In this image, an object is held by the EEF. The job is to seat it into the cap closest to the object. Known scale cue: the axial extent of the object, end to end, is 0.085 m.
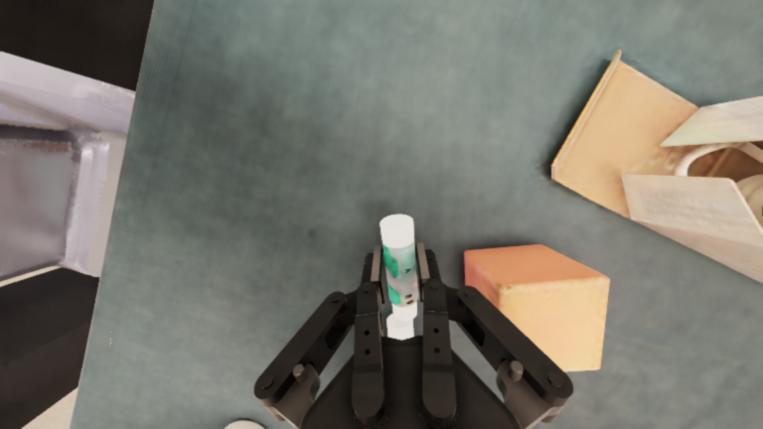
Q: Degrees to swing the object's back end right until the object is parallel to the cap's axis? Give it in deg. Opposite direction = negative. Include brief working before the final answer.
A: Leading end at (405, 311)
50 mm back along its center line: (400, 262)
If it were straight, that would be at (401, 255)
The difference has a component of 1.5 px left
At about 1.29 px/mm, that's 1.5 / 1.29 = 1.2 mm
Its back end leans asin(1.2 / 50) = 1° that way, so its leading end points right
So: 1

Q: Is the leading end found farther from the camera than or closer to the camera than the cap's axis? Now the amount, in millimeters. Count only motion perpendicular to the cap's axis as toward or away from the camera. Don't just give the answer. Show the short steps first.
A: Leading end at (405, 311), cap at (399, 319)
Gap along the axis ≈ 15.5 mm
Pushed straight in, it lands at (406, 327)
Its miss has a component of 8.5 px closer to the camera
Scale that way ≈ 0.75 px/mm
Offset = 8.5 / 0.75 = 11.3 mm
So: 11.3 mm closer

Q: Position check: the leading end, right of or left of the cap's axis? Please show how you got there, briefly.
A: Leading end at (405, 311), cap at (399, 319)
Gap along the axis ≈ 15.5 mm
Pushed straight in, it lands at (406, 327)
Its miss has a component of 6.0 px right
Scale that way ≈ 1.15 px/mm
Offset = 6.0 / 1.15 = 5.2 mm
So: Right

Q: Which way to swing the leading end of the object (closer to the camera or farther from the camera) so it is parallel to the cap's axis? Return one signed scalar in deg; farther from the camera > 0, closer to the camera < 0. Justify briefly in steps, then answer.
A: If it were straight, the object would be seen about 56° from end-on
It's seen about 44° from end-on
Its back end leans 56 - 44 = 12° closer to the camera, so its leading end points farther from the camera
So: -12

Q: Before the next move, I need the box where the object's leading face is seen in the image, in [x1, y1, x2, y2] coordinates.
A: [393, 302, 417, 321]

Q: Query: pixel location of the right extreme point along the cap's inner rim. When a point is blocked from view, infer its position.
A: (411, 319)

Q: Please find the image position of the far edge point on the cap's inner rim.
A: (399, 312)

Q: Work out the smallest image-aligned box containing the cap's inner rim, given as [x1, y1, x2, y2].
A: [388, 312, 411, 327]

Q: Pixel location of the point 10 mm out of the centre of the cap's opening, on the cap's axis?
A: (398, 309)

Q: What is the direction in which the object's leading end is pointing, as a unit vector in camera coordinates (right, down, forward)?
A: [0.11, 0.91, 0.41]

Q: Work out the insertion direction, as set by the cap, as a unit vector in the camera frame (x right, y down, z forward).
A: [0.08, 0.98, 0.20]
